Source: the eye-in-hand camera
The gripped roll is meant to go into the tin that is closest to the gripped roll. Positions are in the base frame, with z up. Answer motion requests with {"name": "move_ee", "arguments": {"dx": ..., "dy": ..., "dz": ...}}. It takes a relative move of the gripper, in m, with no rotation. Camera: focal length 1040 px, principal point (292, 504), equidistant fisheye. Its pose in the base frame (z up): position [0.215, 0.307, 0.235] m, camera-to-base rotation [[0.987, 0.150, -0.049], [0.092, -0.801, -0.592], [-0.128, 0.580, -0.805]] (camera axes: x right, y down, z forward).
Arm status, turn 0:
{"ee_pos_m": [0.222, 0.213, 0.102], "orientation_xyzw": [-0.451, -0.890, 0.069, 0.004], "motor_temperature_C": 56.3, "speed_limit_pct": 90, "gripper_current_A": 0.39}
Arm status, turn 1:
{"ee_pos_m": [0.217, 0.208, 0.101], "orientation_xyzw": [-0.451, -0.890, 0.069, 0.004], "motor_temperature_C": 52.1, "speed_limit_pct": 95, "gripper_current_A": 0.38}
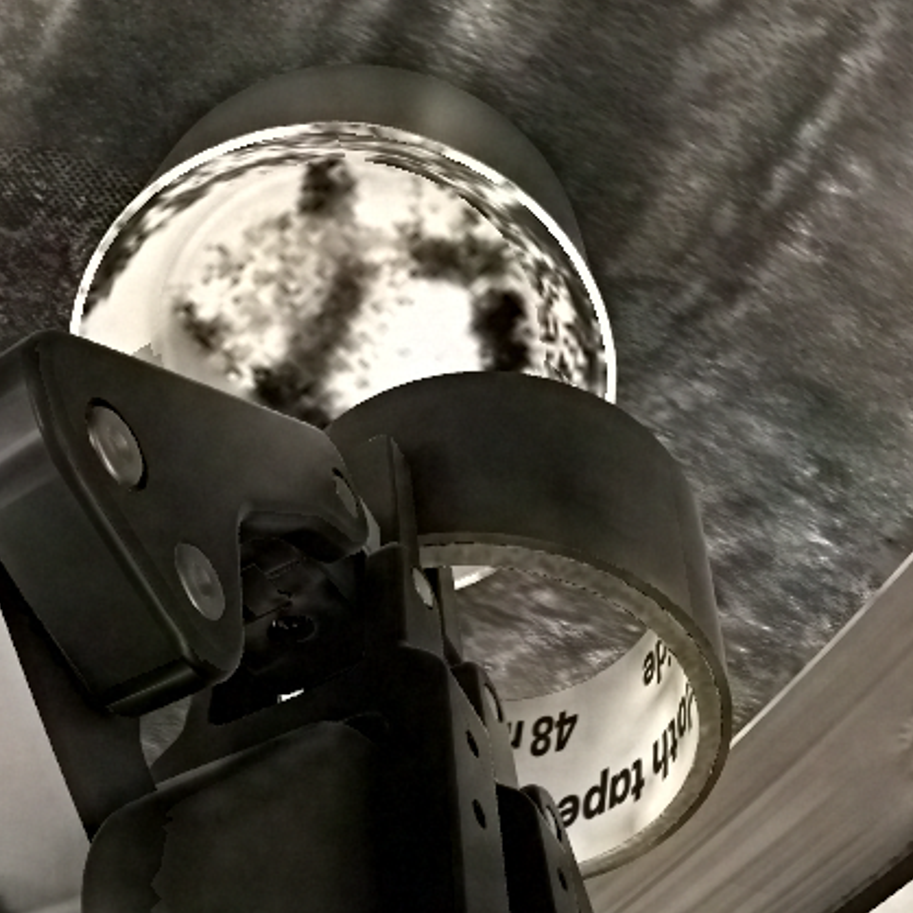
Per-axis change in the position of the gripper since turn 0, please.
[-0.005, -0.005, -0.001]

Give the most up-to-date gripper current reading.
0.38 A

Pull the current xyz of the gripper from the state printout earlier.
[0.217, 0.208, 0.101]

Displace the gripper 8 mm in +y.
{"name": "move_ee", "arguments": {"dx": 0.000, "dy": 0.008, "dz": 0.000}}
